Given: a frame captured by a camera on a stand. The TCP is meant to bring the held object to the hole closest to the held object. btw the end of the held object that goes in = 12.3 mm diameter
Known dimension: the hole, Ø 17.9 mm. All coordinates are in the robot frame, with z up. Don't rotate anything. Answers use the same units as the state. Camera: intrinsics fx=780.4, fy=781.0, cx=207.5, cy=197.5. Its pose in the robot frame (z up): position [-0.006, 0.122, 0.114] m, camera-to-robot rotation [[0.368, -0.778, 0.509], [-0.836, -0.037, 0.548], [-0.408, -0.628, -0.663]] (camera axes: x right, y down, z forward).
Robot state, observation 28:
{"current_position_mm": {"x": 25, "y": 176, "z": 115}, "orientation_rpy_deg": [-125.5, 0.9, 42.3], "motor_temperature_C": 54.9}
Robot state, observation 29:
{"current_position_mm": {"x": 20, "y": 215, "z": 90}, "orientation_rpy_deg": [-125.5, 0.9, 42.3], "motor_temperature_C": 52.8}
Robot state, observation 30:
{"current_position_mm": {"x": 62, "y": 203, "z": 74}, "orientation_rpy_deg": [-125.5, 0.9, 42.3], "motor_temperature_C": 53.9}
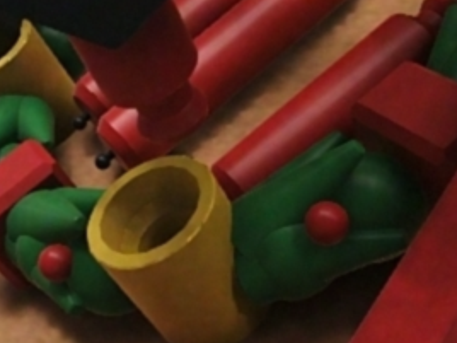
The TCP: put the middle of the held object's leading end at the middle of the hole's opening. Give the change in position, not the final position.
{"x": -11, "y": 5, "z": -9}

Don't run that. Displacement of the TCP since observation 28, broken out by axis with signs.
{"x": 37, "y": 27, "z": -41}
